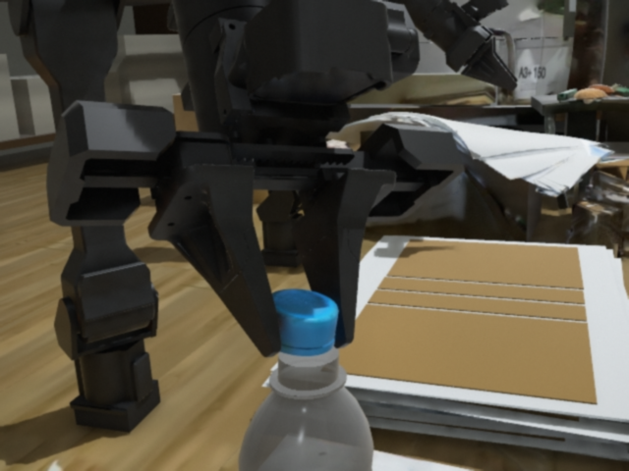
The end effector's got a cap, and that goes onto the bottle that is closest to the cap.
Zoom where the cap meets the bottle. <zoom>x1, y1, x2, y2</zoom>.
<zoom>230, 250, 380, 400</zoom>
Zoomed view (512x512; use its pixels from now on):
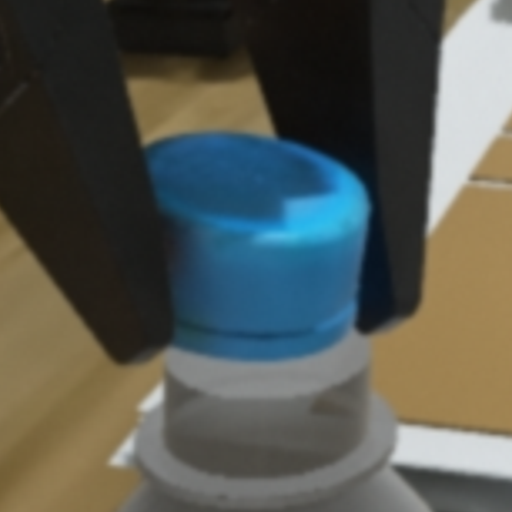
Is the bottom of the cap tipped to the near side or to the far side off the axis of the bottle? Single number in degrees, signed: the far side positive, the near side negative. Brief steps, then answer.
If it were straight, the cap would be seen about 65° from end-on
It's seen about 62° from end-on
Its top leans 65 - 62 = 3° to the near side, so its bottom points to the far side
So: 3
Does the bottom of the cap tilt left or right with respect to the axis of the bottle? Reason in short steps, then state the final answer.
Bottom at (229, 296)
10 mm back along its center line: (239, 225)
If it were straight, that would be at (225, 222)
The difference has a component of 14.5 px right
At about 8.07 px/mm, that's 14.5 / 8.07 = 1.8 mm
Its top leans asin(1.8 / 10) = 10° that way, so its bottom points left
So: Left
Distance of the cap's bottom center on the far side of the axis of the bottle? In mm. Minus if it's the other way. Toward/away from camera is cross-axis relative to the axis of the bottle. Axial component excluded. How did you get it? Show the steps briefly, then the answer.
Bottom at (229, 296), bottle at (268, 350)
Gap along the axis ≈ 6.8 mm
Pushed straight on, it lands at (231, 346)
Its miss has a component of 6.1 px to the far side
Scale that way ≈ 3.52 px/mm
Offset = 6.1 / 3.52 = 1.7 mm
So: 1.7
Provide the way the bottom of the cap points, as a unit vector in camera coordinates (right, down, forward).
[-0.14, 0.94, 0.32]
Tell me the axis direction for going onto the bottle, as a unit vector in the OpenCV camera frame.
[0.04, 0.96, 0.28]
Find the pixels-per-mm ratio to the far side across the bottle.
3.5
